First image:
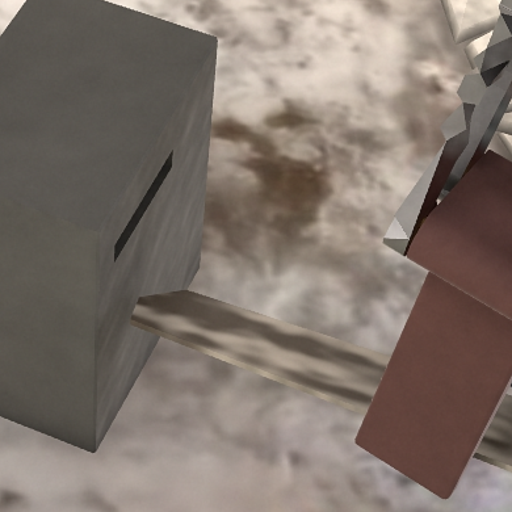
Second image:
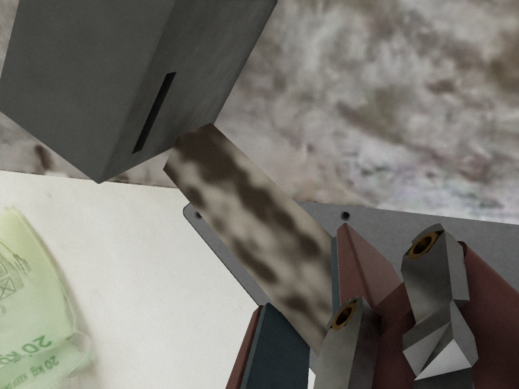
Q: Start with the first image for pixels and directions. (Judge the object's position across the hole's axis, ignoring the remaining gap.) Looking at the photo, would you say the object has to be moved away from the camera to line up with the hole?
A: No
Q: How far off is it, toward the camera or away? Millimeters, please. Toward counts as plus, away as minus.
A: -7.1 mm
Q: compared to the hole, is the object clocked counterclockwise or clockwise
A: clockwise
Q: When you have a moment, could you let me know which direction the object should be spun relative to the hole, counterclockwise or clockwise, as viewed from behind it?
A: Counterclockwise
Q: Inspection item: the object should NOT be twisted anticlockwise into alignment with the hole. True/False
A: False
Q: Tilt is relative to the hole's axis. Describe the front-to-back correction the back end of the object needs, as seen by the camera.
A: Leaning away from the camera
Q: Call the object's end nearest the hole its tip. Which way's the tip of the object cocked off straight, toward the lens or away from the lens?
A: Away
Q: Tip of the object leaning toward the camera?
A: No
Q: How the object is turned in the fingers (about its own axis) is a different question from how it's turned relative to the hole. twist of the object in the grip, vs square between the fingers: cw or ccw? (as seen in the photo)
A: cw
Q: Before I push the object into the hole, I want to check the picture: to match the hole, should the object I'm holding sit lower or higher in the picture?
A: higher
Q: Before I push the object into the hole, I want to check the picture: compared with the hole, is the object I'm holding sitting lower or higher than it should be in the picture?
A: lower
